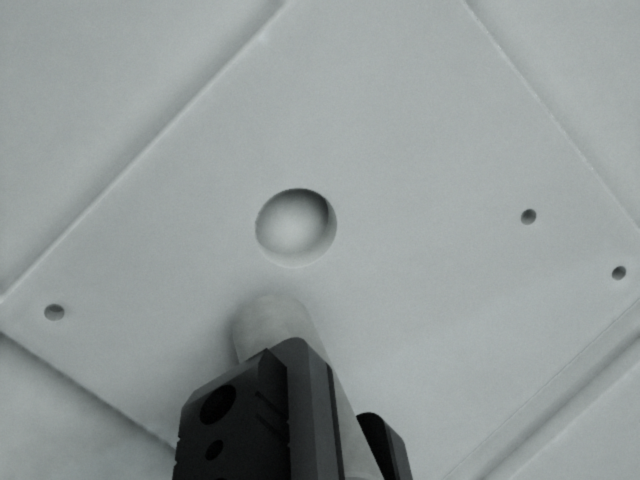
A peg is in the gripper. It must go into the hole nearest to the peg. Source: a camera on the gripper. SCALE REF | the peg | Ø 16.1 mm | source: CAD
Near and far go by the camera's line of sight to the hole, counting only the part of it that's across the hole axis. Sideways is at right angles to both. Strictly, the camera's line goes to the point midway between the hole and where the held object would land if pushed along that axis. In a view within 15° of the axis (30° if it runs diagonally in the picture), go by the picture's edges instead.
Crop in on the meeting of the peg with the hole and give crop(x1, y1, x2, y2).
crop(110, 140, 450, 480)
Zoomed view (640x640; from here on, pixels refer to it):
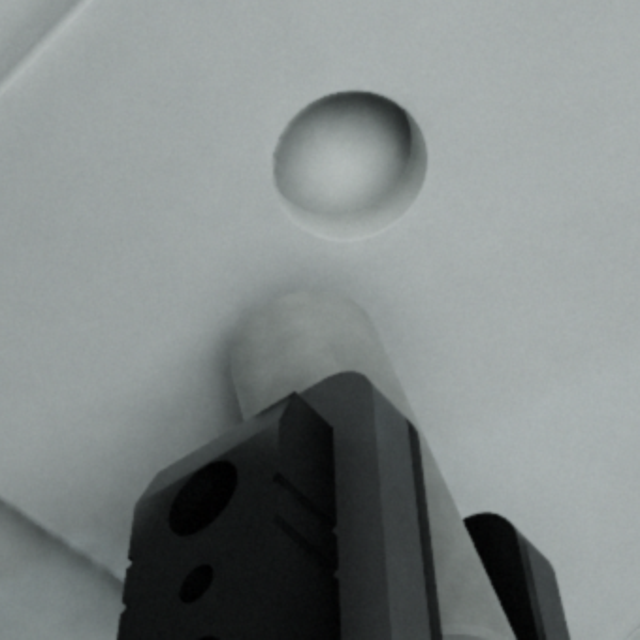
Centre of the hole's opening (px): (350, 167)
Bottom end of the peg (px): (304, 353)
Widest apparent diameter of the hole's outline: 157 px
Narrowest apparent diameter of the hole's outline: 143 px
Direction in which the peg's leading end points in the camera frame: [-0.25, -0.43, 0.87]
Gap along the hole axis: 0.89 cm
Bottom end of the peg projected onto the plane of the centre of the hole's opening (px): (292, 317)
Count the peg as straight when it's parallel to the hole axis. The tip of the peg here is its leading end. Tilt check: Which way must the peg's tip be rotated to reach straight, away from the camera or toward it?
The tip must be rotated 6° away from the camera.
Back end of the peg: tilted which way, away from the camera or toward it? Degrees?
Away from the camera, 6°
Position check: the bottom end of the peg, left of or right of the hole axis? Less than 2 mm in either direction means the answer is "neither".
Left
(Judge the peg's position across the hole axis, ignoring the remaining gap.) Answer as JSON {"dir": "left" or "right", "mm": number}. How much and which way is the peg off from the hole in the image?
{"dir": "left", "mm": 12.7}
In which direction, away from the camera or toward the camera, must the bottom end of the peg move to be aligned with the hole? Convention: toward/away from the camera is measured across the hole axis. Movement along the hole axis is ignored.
Toward
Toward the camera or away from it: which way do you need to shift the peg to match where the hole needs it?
Toward
